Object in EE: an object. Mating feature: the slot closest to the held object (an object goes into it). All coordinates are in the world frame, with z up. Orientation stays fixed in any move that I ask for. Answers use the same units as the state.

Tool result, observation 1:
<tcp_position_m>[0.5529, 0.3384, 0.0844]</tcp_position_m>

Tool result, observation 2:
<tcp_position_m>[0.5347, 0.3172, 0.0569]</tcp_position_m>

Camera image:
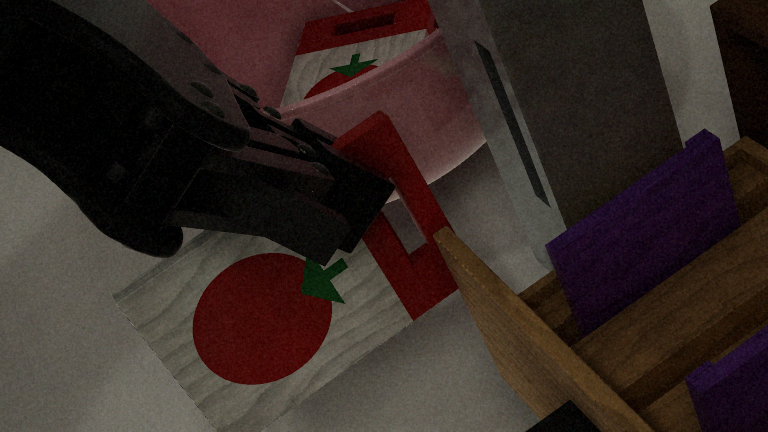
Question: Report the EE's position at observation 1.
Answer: [0.5529, 0.3384, 0.0844]
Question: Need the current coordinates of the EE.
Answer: [0.5347, 0.3172, 0.0569]
